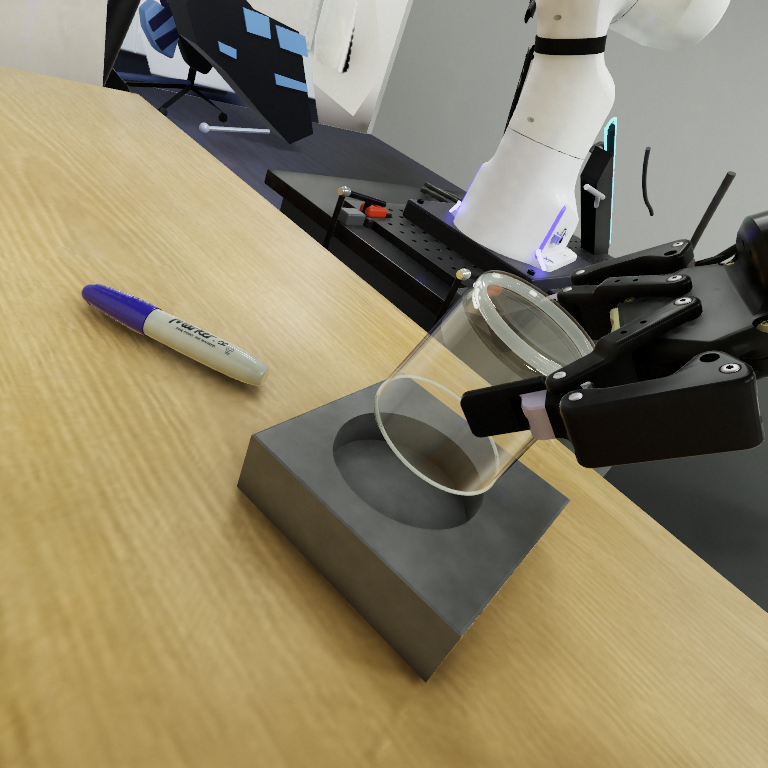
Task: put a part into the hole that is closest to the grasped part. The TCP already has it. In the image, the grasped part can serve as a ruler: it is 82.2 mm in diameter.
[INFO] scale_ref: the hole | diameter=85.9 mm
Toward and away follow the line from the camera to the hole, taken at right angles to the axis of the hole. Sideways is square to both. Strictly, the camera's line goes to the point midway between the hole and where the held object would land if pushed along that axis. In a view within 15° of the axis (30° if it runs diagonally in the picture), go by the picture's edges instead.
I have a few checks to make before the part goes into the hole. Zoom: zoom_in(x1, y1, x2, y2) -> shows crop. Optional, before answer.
zoom_in(250, 160, 690, 600)
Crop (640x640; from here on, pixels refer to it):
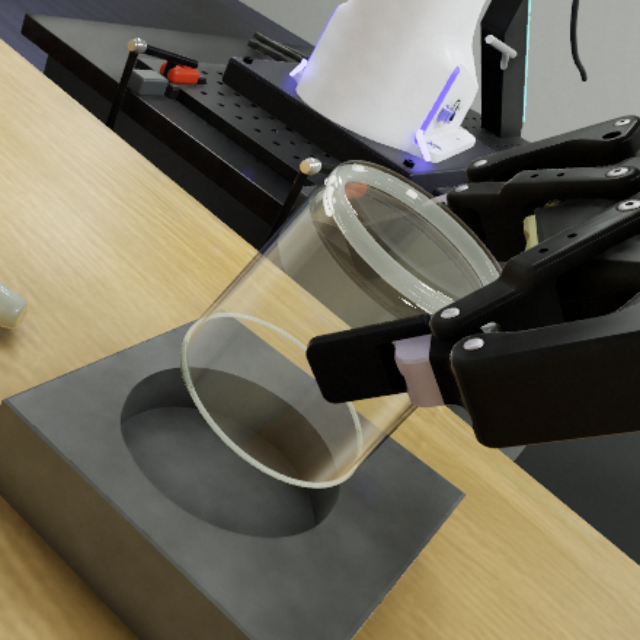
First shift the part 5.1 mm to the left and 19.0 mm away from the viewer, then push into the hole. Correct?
No. That move goes the wrong way. Swing the part's top 12° to the left, pivoting on its lower end. Shift the part 5.1 mm to the left and 19.0 mm toward the viewer. Then guide it straight in.
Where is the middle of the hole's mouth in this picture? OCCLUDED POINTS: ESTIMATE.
(232, 444)
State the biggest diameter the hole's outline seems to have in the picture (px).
234
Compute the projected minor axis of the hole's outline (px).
145
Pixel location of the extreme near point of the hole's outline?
(192, 517)
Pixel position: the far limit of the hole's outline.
(263, 387)
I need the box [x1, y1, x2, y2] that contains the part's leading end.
[178, 316, 360, 490]
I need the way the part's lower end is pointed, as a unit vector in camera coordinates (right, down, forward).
[-0.50, 0.65, 0.57]
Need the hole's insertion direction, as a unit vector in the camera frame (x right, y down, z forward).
[-0.34, 0.78, 0.53]
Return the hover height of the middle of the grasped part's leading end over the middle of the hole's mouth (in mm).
14.1
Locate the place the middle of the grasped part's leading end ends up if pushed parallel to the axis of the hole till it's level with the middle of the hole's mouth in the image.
(258, 423)
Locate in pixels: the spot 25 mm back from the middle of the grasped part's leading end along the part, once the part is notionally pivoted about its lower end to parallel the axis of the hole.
(299, 347)
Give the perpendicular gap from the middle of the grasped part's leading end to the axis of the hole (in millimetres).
19.6
